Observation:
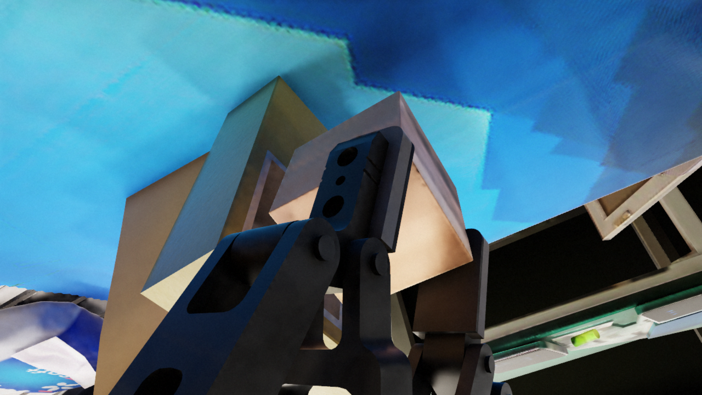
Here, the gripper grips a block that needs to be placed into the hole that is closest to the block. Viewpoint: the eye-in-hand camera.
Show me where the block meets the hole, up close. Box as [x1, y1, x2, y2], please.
[60, 45, 410, 395]
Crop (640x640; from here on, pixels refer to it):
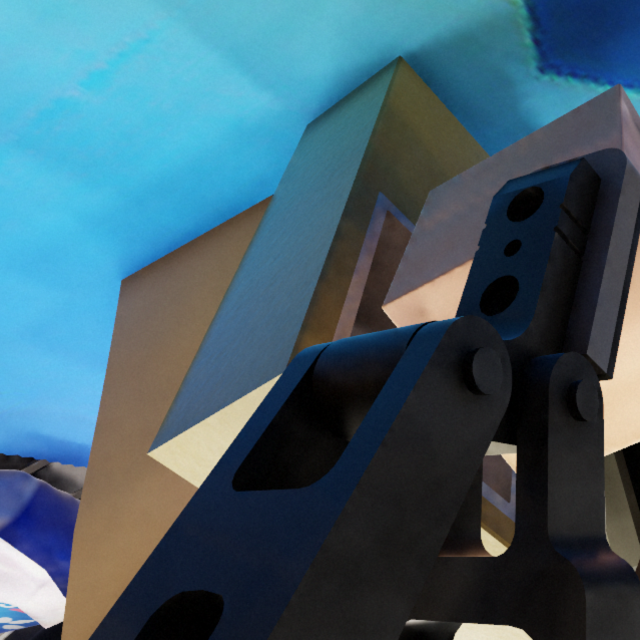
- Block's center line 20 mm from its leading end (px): (556, 290)
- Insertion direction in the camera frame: [-0.80, 0.45, 0.40]
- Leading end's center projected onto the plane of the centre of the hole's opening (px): (429, 355)

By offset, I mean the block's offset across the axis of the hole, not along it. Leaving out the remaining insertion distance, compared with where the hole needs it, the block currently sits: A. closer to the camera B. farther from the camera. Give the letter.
A

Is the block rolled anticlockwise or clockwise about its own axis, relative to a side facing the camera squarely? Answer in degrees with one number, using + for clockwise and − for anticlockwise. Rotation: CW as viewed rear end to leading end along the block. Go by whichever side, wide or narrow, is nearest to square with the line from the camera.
-26
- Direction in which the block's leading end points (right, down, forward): [-0.84, 0.42, 0.33]

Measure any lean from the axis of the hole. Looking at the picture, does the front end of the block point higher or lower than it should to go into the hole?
higher

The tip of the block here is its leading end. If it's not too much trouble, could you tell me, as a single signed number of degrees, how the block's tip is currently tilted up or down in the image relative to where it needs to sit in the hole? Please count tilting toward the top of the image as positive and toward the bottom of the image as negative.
+2°
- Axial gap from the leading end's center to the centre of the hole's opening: 12.7 mm
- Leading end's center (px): (475, 330)
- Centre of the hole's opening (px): (446, 350)

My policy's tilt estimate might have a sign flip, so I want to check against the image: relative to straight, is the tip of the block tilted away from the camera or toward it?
The tip is tilted toward the camera.

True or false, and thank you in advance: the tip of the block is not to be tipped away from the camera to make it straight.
False

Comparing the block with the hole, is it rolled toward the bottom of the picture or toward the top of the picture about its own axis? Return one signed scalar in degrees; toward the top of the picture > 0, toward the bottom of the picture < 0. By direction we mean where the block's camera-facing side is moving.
+8

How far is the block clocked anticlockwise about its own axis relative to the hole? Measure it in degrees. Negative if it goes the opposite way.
-8
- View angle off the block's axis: 66 deg
